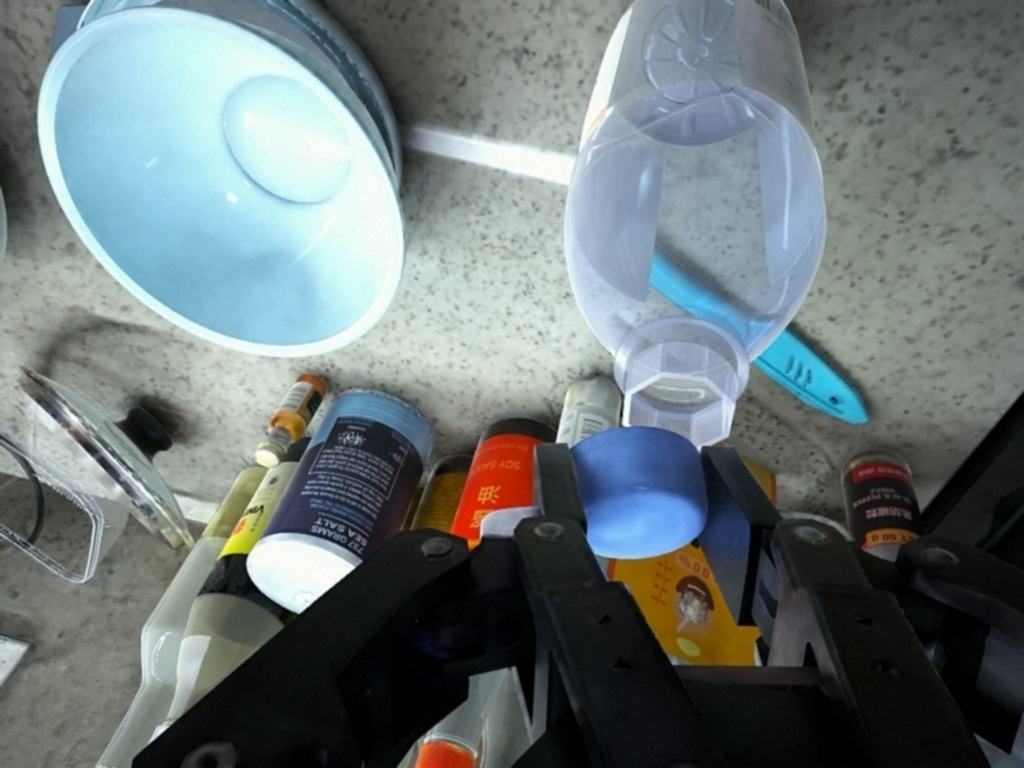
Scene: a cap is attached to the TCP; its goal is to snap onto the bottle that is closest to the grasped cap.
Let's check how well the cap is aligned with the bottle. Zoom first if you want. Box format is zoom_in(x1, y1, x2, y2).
zoom_in(410, 300, 760, 650)
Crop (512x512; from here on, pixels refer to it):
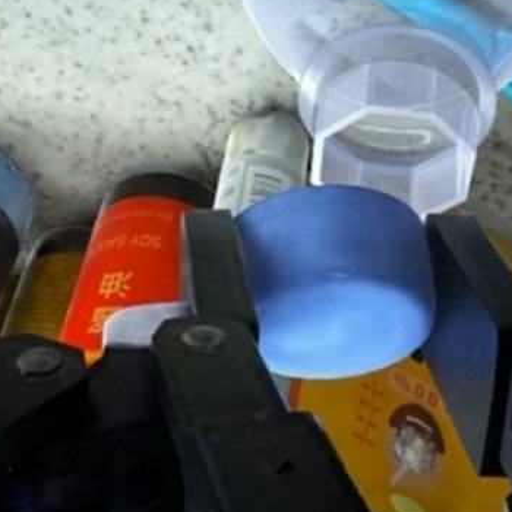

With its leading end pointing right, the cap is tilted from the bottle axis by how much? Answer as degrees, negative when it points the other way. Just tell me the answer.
-11

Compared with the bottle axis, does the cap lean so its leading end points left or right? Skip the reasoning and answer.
left

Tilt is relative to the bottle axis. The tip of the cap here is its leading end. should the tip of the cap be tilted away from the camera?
yes

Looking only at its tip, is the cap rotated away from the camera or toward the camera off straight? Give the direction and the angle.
Toward the camera, 8°

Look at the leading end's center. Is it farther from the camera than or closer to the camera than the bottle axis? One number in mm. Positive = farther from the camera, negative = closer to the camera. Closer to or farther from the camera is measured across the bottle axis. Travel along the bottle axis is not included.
5.3

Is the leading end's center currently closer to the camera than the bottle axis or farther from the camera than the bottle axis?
farther

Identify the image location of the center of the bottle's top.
(390, 168)

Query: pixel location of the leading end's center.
(320, 246)

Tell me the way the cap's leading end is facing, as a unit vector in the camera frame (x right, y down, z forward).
[0.00, -0.75, 0.66]

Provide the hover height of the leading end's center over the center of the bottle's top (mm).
13.5

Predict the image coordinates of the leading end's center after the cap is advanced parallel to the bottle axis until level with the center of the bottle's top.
(328, 185)

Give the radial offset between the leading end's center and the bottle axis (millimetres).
11.0
